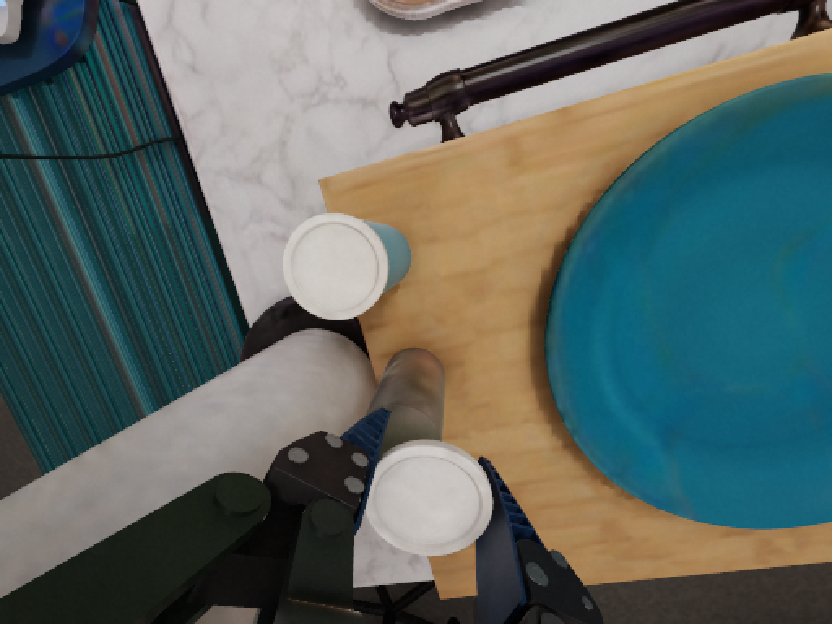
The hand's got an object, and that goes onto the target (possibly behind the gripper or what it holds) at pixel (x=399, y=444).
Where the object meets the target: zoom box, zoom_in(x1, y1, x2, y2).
zoom_in(260, 354, 530, 624)
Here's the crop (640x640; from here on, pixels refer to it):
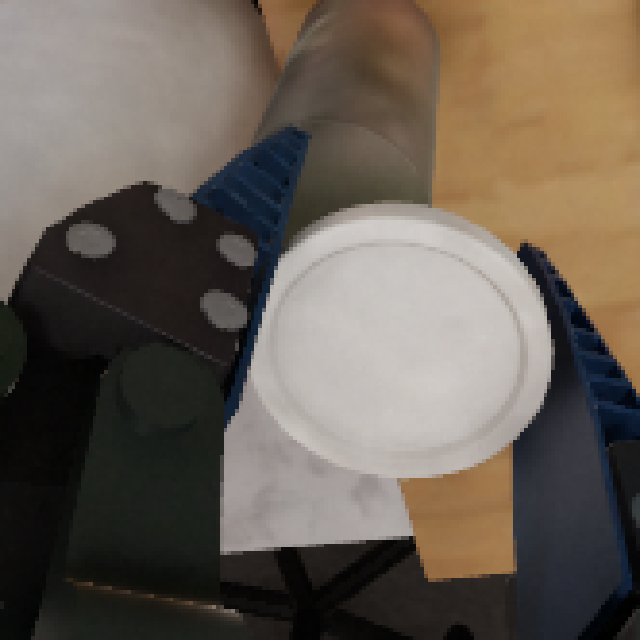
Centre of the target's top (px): (330, 213)
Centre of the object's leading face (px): (398, 329)
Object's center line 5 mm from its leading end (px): (396, 356)
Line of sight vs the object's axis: 41°
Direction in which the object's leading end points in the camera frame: [0.09, -0.22, 0.97]
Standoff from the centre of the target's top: 37.5 mm

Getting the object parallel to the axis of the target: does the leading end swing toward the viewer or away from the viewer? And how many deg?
0°

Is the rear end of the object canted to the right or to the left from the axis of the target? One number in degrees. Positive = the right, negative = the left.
1

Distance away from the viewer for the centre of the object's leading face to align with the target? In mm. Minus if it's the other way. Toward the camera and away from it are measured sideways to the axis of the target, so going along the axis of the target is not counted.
9.7
